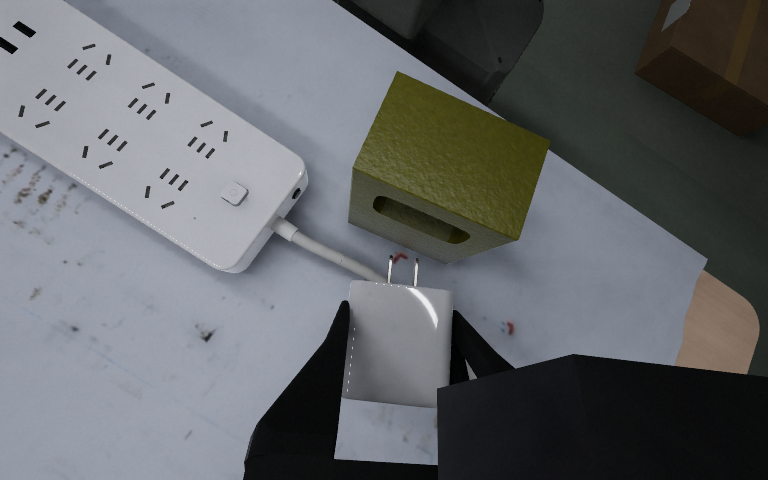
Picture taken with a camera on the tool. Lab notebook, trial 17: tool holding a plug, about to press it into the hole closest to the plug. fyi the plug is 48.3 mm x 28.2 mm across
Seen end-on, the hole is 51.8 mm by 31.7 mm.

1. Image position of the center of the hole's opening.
(419, 221)
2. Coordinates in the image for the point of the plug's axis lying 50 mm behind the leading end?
(393, 364)
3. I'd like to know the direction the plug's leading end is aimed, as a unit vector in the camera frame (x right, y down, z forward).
[0.11, -0.95, 0.29]
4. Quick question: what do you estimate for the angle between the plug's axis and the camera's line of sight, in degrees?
76°
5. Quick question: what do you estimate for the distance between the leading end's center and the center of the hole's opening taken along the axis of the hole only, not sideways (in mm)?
21.2 mm
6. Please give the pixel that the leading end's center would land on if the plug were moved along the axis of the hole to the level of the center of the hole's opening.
(418, 219)
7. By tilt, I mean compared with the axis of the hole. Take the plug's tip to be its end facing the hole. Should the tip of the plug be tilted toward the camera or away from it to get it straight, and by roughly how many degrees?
Toward the camera, 4°
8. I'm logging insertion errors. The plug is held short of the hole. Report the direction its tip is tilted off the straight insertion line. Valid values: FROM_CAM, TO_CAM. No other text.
FROM_CAM
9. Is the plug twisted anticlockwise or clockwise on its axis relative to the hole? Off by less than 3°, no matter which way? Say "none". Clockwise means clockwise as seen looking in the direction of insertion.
anticlockwise
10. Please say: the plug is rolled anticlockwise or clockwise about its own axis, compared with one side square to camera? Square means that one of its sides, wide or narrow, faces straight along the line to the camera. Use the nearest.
clockwise
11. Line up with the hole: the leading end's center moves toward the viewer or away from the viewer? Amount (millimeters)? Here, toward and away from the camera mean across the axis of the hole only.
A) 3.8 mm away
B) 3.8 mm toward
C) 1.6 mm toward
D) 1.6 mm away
A
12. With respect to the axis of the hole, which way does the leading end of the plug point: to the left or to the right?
left
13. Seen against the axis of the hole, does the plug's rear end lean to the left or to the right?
right
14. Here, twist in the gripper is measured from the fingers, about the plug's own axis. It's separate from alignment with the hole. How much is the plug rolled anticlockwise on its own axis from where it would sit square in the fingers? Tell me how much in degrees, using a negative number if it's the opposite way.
8
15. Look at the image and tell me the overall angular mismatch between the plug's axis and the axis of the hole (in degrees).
16°
